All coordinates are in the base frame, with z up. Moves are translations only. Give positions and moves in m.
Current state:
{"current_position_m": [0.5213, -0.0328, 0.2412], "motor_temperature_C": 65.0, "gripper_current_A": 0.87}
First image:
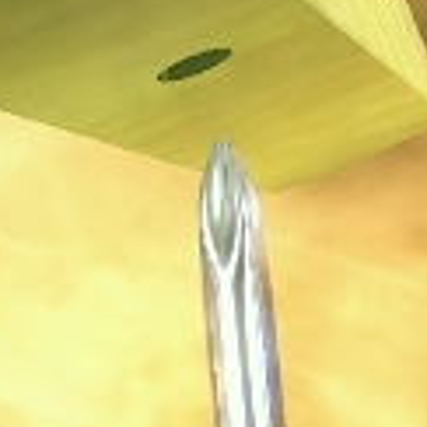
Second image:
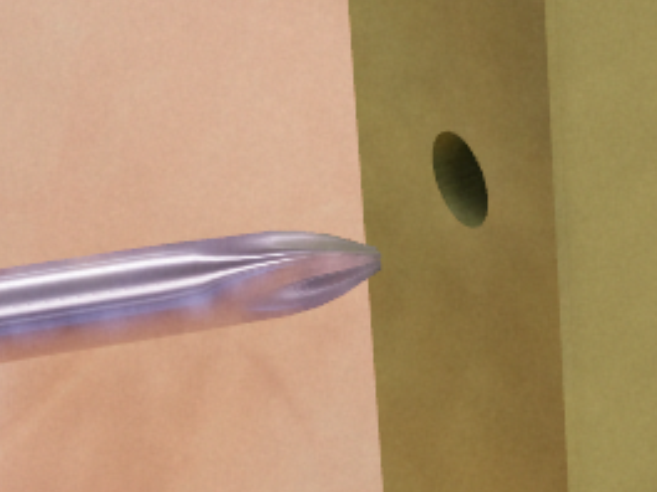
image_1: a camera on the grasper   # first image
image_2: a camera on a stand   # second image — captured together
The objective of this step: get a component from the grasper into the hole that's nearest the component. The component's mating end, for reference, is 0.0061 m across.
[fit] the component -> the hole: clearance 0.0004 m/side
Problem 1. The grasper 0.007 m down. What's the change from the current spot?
[0.0000, 0.0000, -0.0070]
